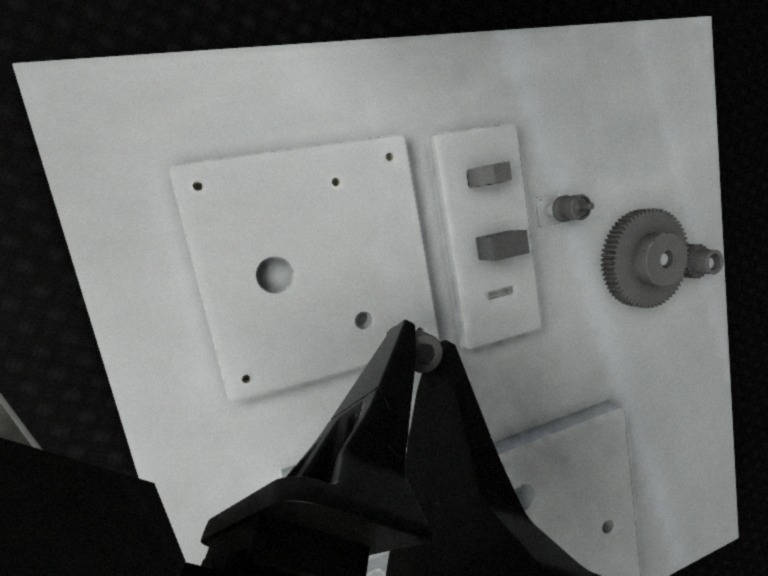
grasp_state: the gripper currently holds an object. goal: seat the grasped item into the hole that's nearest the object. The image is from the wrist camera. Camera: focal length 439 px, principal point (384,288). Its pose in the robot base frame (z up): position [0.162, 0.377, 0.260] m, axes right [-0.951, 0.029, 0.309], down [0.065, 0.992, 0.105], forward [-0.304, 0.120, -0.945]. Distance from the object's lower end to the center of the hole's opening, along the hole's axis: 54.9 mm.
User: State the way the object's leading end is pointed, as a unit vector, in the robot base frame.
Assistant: [0.01, 0.00, -1.00]
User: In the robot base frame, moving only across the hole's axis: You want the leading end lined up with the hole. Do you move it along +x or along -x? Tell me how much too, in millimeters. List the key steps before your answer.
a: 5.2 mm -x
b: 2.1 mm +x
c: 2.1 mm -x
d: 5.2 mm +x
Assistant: Move right ≈ 2.2 mm, along [-1.00, 0.03, 0.00]
Move down in the image ≈ 3.7 mm, along [0.03, 1.00, 0.00]
x: 2.2 × -1.0 + 3.7 × 0.03 = -2.1 mm
Answer: c
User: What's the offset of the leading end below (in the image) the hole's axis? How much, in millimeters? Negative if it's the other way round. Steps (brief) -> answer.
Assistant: Leading end at (395,336), hole at (363,320)
Gap along the axis ≈ 54.9 mm
Pushed straight in, it lands at (359,313)
Its miss has a component of 7.3 px up in the image
Scale that way ≈ 1.95 px/mm
Offset = 7.3 / 1.95 = 3.7 mm
Answer: -3.7
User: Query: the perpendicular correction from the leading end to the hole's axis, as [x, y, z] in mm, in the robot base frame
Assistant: [-2.1, 3.8, 0.0]
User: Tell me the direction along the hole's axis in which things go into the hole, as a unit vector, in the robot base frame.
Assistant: [0.00, 0.00, -1.00]
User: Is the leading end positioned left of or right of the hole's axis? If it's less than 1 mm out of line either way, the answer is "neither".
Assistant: left
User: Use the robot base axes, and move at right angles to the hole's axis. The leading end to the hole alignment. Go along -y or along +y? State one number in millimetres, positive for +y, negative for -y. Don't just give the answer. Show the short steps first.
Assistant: Move right ≈ 2.2 mm, along [-1.00, 0.03, 0.00]
Move down in the image ≈ 3.7 mm, along [0.03, 1.00, 0.00]
y: 2.2 × 0.03 + 3.7 × 1.0 = 3.8 mm
Answer: 3.8
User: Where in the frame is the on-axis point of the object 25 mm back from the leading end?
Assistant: (421,352)
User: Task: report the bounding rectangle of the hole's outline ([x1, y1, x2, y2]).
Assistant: [355, 311, 372, 329]
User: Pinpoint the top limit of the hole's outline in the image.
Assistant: (363,311)
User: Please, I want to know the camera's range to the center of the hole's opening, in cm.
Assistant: 22.3 cm
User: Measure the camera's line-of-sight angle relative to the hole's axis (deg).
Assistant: 19°
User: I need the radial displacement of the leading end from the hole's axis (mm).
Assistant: 4.3 mm
